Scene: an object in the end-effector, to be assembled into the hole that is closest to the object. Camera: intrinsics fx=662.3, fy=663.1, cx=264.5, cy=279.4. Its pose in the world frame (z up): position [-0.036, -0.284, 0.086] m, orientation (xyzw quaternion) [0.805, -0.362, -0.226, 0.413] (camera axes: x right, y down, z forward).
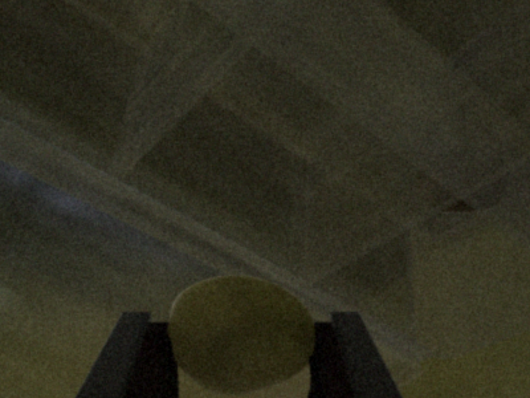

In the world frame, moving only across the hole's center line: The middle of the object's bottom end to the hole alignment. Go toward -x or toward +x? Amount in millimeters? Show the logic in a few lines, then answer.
Move to the right ≈ 4.2 mm, along [0.60, -0.80, 0.00]
Move further from the camera ≈ -2.0 mm, along [-0.80, -0.60, 0.00]
x: 4.2 × 0.6 + -2.0 × -0.8 = 4.1 mm
Final answer: +x, 4.1 mm
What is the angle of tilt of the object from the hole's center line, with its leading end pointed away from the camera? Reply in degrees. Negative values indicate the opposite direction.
15
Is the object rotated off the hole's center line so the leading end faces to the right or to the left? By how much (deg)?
left, 1°
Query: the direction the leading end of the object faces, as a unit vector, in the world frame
[-0.23, -0.14, -0.96]
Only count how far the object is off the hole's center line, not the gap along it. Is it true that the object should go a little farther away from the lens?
No
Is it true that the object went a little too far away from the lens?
Yes
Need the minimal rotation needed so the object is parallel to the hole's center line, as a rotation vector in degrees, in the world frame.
[8, -13, 0]
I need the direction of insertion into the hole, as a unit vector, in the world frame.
[0.00, 0.00, -1.00]
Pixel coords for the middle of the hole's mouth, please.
(284, 189)
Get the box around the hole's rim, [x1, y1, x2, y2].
[115, 45, 457, 284]
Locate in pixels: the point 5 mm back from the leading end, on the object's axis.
(237, 350)
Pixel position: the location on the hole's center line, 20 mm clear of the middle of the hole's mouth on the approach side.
(275, 322)
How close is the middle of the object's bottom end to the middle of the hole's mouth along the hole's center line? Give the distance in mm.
18.7 mm
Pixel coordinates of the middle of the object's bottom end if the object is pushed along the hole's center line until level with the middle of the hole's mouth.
(251, 197)
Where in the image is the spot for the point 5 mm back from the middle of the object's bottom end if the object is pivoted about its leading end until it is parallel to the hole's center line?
(235, 356)
